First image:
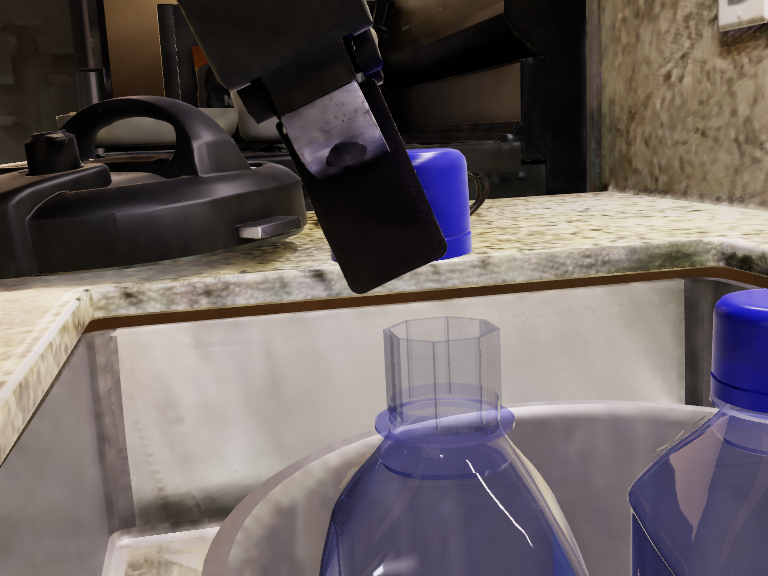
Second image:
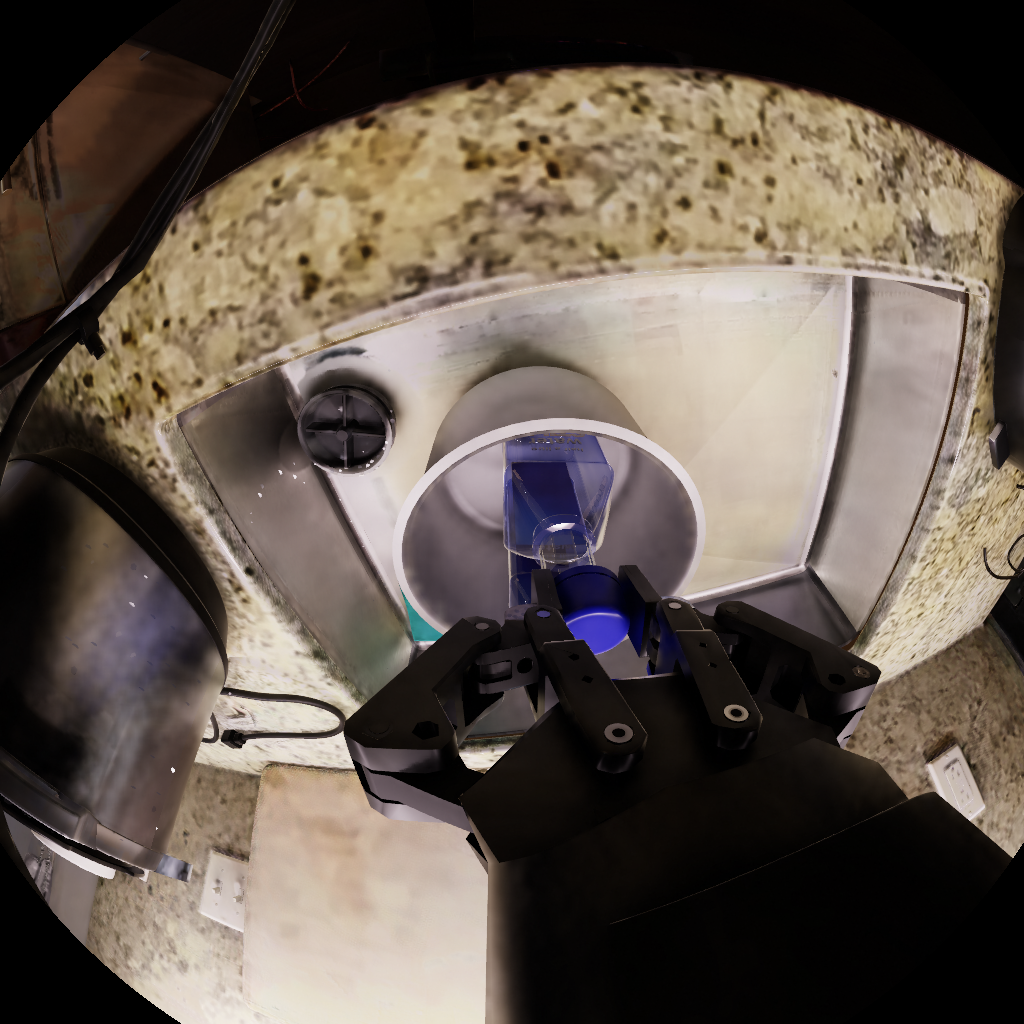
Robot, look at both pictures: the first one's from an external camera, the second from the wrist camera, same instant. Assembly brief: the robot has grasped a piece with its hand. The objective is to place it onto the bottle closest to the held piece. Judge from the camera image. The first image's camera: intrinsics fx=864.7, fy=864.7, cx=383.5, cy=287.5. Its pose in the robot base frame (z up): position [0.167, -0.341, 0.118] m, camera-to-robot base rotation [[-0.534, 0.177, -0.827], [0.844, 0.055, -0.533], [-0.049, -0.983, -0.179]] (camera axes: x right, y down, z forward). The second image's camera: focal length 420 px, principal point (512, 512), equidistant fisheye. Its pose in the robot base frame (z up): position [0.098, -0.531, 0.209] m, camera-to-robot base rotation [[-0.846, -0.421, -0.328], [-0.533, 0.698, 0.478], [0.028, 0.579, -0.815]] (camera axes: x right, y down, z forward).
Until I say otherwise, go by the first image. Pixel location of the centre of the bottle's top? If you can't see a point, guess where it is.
(440, 328)
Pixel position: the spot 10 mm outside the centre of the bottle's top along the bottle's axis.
(439, 284)
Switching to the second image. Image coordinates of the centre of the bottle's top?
(570, 578)
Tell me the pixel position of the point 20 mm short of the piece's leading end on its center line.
(591, 630)
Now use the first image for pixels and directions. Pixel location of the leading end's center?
(401, 253)
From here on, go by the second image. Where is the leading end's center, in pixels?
(583, 593)
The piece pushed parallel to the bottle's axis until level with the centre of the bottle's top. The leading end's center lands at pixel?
(577, 565)
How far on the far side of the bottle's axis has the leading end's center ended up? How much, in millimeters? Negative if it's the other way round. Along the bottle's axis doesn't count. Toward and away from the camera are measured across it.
-7.2
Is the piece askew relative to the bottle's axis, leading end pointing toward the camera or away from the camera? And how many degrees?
away, 1°
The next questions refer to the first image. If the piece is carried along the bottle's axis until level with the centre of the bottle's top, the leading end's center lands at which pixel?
(404, 327)
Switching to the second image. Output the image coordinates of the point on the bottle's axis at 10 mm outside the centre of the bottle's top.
(573, 594)
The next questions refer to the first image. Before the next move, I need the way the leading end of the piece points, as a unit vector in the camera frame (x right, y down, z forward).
[0.07, 0.98, 0.18]
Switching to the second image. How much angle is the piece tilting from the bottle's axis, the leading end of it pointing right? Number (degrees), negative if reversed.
0
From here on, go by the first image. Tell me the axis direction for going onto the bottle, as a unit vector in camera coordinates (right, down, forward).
[0.05, 0.98, 0.18]
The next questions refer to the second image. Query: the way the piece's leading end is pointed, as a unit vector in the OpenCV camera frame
[-0.03, -0.56, 0.83]
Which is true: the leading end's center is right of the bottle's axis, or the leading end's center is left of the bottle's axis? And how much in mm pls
right, 4.4 mm
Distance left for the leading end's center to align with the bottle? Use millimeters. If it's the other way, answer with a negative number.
4.4
